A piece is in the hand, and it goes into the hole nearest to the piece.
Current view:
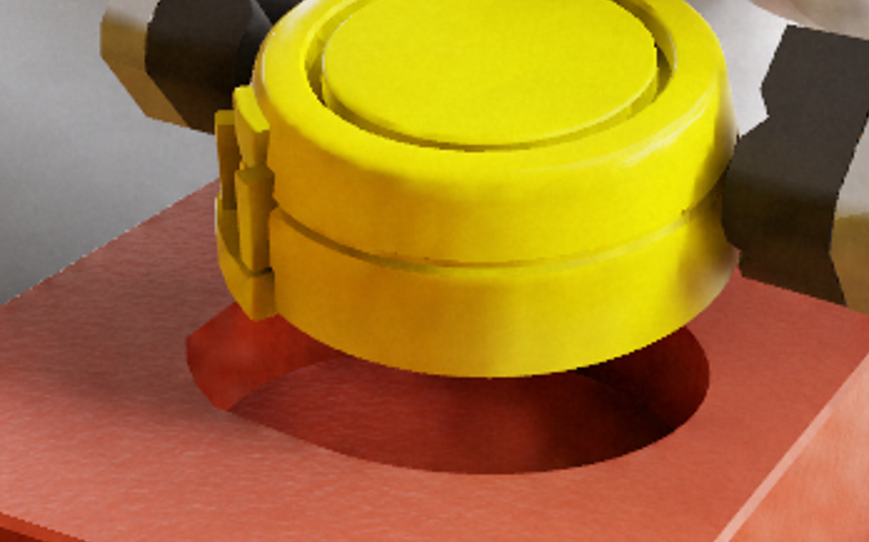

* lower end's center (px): x=480, y=234
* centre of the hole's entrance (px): x=449, y=352
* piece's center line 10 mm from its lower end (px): x=478, y=137
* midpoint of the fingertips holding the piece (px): x=478, y=198
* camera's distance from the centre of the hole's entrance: 22.5 cm
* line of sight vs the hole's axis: 64°
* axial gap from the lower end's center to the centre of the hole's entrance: 12.0 mm
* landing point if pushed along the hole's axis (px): x=471, y=356
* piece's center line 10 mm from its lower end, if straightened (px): x=488, y=128
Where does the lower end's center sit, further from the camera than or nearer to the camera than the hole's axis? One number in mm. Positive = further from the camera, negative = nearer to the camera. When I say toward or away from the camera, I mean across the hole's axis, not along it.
-0.4
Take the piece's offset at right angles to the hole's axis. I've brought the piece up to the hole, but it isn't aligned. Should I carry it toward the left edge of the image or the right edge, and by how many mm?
The left edge, 2.0 mm
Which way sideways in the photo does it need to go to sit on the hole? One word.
left
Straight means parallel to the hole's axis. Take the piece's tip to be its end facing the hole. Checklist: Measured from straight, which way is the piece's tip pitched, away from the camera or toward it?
The tip is pitched 10° away from the camera.
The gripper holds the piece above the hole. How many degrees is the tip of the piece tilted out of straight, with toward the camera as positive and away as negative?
-10°
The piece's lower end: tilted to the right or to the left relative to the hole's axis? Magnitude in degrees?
right, 5°
